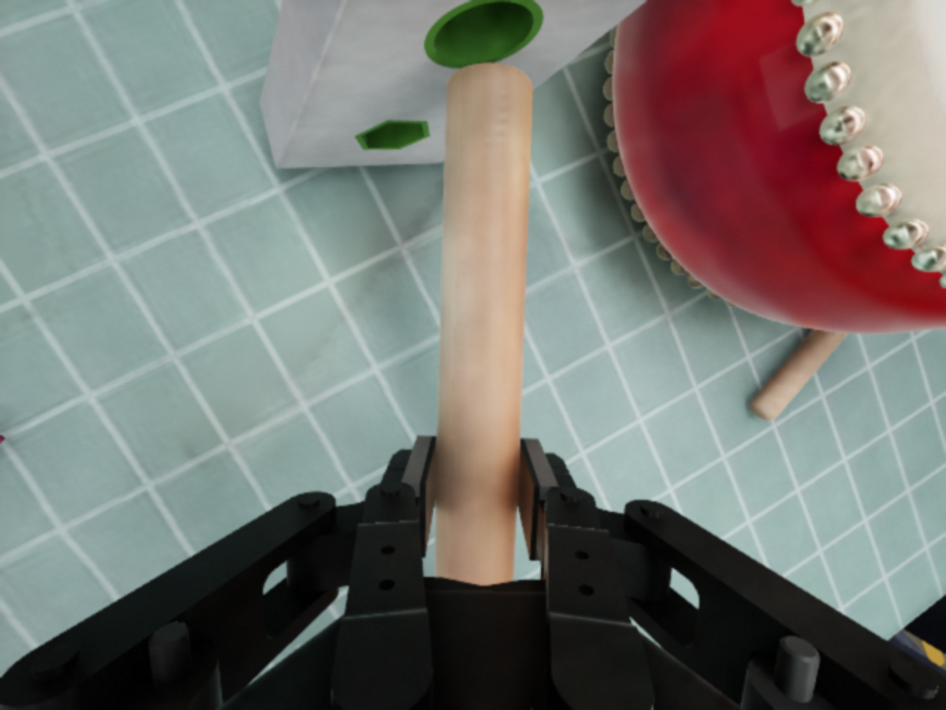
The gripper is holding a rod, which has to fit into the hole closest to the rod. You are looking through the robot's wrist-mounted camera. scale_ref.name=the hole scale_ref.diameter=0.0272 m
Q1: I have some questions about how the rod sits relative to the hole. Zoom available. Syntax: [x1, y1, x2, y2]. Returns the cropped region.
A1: [200, 0, 750, 550]
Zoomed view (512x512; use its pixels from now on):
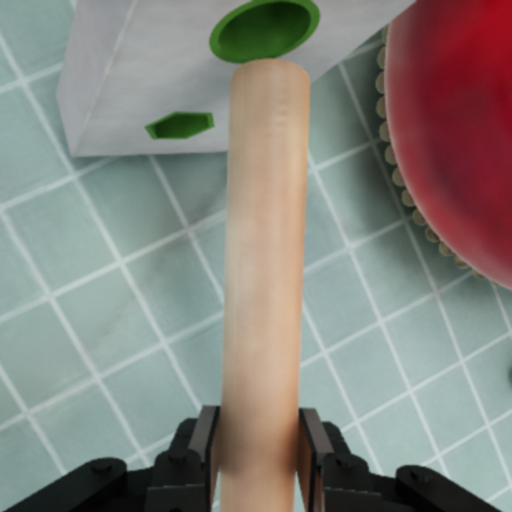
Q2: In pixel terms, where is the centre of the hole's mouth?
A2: [264, 33]
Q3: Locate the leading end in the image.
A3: [270, 72]
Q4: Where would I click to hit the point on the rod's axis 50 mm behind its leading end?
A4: [265, 238]
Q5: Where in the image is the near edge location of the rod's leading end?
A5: [266, 54]
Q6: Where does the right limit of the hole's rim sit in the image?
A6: [310, 19]
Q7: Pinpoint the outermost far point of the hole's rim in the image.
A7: [268, 56]
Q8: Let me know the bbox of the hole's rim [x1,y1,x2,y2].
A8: [218, 1, 310, 59]
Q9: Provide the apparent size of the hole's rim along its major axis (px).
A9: 96 px
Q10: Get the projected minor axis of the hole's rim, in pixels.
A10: 51 px
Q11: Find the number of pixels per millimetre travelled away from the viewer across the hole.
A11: 1.9
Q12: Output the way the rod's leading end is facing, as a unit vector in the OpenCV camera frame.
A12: [0.03, -0.98, -0.18]
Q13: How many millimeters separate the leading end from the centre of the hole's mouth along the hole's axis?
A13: 7.6 mm
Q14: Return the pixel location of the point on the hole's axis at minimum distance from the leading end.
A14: [269, 61]
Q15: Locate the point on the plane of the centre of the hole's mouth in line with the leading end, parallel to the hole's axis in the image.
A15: [265, 46]
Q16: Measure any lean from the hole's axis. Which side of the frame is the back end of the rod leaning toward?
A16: Left
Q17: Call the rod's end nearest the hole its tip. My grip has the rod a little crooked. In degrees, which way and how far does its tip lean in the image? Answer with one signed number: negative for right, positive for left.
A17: -13°
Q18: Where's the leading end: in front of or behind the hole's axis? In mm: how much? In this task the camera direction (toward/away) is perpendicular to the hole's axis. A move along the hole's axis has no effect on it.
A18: Behind, 7.3 mm
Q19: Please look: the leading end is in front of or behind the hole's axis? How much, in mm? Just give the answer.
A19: Behind, 7.3 mm
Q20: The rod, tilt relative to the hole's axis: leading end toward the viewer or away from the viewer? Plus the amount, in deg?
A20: Toward, 1 deg
